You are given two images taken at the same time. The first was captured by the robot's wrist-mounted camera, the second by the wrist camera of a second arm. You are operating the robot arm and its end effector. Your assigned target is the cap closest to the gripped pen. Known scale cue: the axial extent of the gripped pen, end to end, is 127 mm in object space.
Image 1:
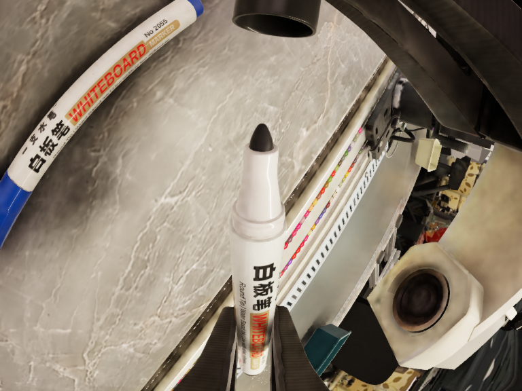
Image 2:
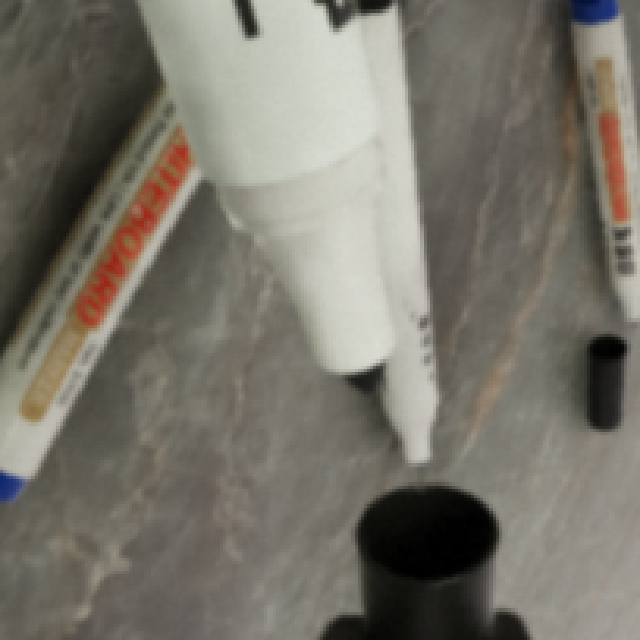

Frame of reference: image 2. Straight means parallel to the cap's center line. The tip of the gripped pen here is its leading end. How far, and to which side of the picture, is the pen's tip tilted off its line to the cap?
11° to the right
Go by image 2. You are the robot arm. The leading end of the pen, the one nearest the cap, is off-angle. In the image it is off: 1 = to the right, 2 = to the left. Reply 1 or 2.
1
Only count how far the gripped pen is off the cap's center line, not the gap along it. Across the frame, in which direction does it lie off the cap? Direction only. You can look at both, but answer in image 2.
left
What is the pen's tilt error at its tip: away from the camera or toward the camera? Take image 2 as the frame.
The tip is off by 6° away from the camera.
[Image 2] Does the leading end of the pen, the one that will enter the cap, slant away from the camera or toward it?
away
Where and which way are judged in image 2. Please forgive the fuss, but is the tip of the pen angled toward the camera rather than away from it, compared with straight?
No
